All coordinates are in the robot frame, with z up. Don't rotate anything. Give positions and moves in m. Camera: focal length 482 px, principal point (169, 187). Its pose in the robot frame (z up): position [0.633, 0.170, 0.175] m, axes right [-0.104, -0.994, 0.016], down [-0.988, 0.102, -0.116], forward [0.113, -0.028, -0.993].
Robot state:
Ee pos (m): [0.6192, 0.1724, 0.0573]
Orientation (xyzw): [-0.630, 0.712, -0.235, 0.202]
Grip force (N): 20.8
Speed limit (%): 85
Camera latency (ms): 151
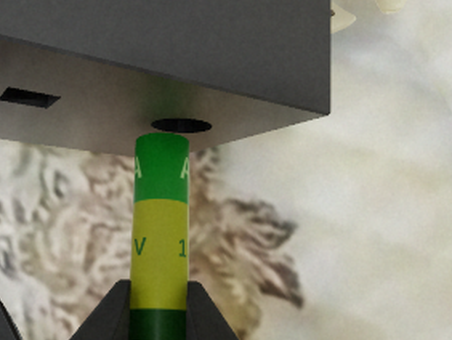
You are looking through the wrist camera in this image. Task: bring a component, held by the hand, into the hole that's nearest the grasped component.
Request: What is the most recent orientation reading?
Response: [-0.630, 0.712, -0.235, 0.202]
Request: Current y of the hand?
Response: 0.1724
